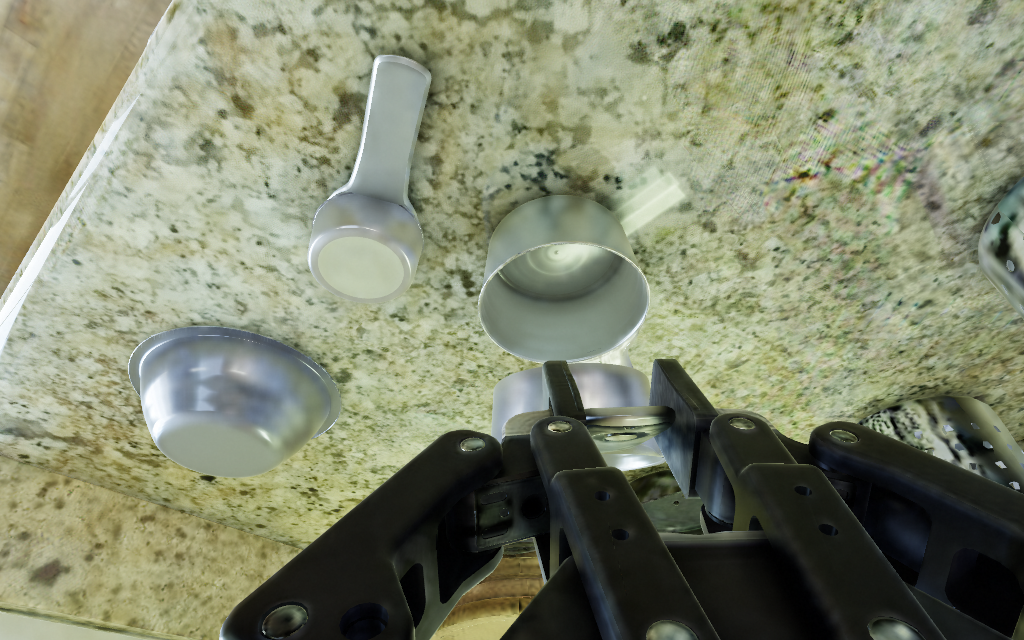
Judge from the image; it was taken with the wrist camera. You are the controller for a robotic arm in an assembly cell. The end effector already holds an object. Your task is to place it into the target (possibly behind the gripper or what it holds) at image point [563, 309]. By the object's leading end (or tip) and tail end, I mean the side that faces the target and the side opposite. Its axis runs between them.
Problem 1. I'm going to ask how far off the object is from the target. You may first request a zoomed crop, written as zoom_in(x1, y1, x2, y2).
zoom_in(360, 120, 780, 540)
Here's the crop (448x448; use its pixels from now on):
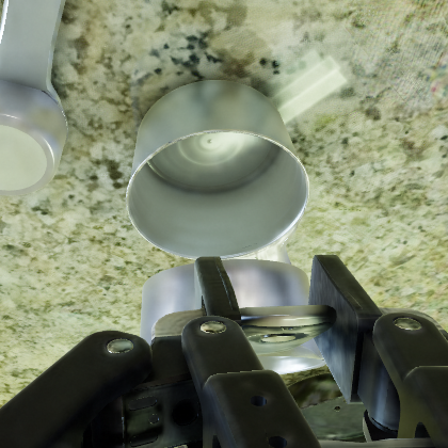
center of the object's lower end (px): (224, 280)
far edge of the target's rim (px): (223, 258)
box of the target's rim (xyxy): [129, 133, 306, 258]
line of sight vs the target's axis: 46°
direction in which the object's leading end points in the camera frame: [-0.04, -0.93, 0.35]
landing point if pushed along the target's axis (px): (213, 189)
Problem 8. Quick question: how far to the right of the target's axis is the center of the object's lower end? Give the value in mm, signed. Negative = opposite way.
-1.1
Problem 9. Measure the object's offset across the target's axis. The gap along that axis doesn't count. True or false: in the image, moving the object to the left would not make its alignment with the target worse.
False
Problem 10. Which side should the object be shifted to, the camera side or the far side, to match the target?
The far side, 9.0 mm.
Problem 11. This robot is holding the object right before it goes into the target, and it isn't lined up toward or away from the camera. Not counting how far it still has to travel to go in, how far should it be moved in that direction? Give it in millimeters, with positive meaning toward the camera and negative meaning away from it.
-9.0 mm
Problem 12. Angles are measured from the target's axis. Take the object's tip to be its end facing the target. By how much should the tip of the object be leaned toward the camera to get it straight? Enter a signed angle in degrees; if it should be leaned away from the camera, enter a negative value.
-23°
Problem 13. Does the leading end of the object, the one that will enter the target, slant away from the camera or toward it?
toward
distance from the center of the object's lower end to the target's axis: 9.1 mm
